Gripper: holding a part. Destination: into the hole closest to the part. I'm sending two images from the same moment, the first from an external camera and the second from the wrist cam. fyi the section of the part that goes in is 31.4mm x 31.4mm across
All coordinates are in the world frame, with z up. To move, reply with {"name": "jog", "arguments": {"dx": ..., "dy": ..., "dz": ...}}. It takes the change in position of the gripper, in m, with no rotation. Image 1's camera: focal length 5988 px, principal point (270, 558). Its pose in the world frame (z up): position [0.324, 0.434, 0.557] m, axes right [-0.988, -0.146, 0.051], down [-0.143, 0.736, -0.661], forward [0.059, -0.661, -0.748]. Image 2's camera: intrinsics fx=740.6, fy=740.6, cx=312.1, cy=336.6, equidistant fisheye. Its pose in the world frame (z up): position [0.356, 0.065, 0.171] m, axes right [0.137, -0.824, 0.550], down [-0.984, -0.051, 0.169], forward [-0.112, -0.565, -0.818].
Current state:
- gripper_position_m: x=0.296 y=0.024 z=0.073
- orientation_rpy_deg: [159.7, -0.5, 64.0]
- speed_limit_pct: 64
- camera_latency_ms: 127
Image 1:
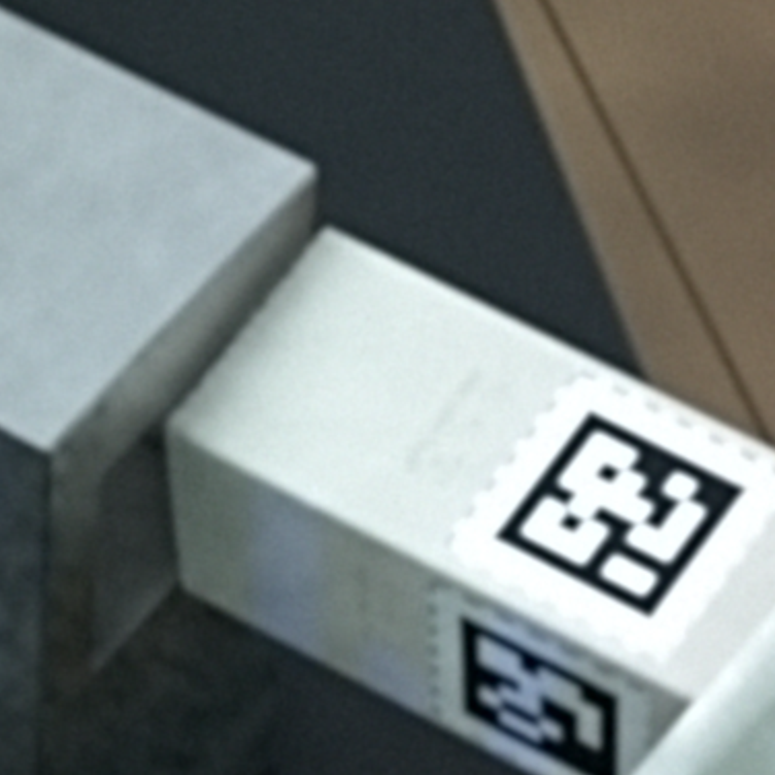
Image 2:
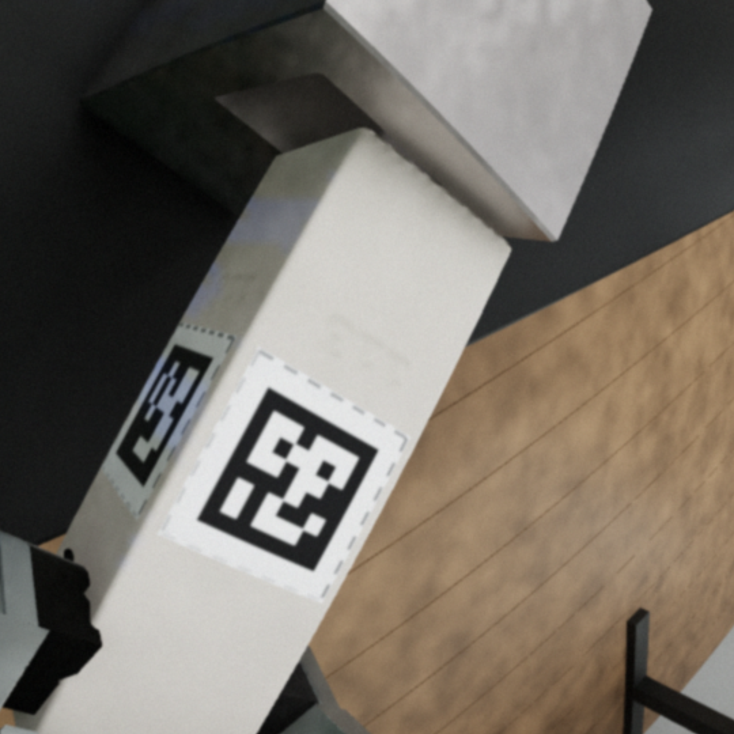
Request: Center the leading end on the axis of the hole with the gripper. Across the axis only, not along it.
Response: {"name": "jog", "arguments": {"dx": 0.005, "dy": 0.010, "dz": -0.004}}
